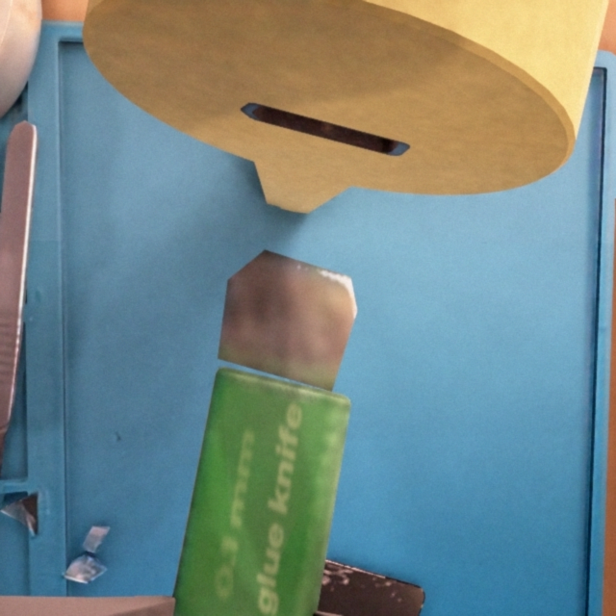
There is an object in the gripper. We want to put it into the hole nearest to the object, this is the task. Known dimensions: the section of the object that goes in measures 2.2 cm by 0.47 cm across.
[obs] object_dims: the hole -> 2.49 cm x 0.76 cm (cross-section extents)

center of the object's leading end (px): (304, 257)
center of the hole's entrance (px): (324, 130)
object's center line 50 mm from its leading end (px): (242, 582)
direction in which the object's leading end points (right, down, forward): [0.19, -0.98, 0.00]
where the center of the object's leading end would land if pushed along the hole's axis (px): (337, 113)
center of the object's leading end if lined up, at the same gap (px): (295, 259)
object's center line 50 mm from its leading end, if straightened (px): (234, 574)
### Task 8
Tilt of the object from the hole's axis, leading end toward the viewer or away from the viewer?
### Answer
away
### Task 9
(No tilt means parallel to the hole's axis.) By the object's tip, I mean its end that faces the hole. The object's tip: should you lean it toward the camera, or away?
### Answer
toward
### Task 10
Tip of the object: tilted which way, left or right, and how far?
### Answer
2° to the left
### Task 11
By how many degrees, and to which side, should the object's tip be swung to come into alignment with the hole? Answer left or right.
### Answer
2 degrees, right
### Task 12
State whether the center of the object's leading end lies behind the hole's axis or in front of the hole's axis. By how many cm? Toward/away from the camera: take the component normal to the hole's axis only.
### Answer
in front, 0.91 cm
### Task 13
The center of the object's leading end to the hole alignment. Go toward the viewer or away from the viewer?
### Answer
away
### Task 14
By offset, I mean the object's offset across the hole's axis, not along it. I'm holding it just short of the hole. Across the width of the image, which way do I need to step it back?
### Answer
To the left.
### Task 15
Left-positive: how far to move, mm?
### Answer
1.4 mm
